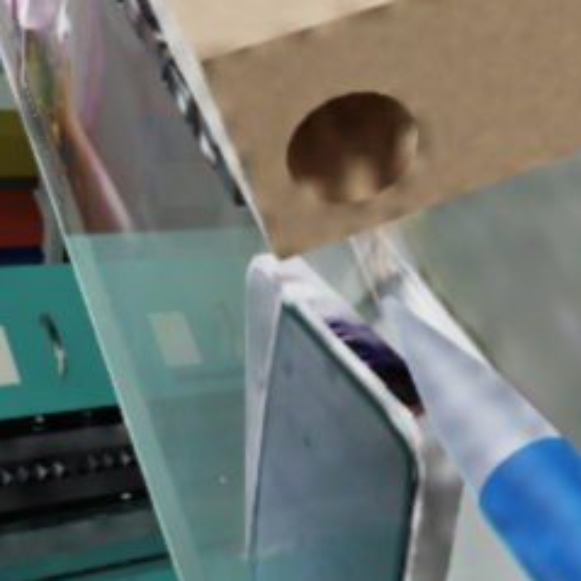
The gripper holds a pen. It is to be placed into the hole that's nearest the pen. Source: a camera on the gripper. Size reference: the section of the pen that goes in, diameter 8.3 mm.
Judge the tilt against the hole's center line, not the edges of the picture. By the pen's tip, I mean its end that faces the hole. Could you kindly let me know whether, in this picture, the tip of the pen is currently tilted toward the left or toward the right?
The tip is tilted toward the left.
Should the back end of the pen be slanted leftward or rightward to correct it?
It should be slanted leftward.
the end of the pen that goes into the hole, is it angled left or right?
left
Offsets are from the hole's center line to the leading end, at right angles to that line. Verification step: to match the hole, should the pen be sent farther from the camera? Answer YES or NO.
YES
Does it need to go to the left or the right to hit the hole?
right
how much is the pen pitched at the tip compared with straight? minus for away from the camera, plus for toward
-5°
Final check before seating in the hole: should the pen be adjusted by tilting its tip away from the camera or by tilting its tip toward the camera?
It should be adjusted by tilting its tip 5° toward the camera.
